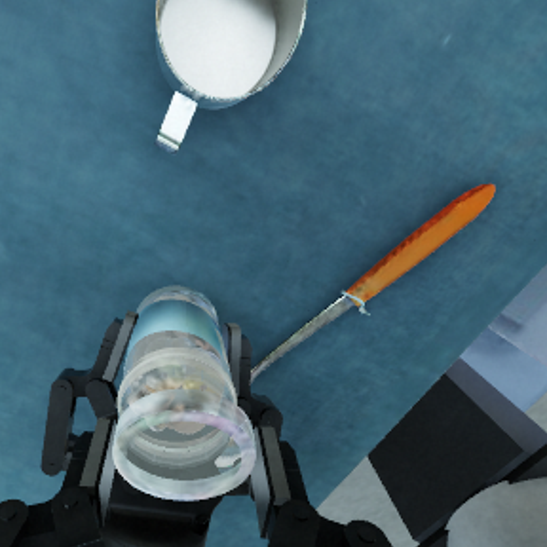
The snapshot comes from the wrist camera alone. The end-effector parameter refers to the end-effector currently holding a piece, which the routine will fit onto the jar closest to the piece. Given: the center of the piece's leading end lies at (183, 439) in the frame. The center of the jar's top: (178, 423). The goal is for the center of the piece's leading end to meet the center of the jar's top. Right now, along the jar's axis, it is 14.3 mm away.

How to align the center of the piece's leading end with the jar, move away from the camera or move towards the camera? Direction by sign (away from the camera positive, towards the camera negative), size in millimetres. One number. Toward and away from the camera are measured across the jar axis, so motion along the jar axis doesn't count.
+2.8
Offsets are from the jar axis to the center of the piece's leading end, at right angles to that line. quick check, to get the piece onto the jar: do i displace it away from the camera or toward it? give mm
away from the camera, 2.8 mm
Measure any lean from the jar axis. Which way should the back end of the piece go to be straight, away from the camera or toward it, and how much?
Toward the camera, 10 degrees.
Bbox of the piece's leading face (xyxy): [115, 388, 253, 480]
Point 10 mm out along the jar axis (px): (178, 437)
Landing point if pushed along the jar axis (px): (183, 418)
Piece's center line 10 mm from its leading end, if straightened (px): (184, 455)
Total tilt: 10°
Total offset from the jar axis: 3.5 mm
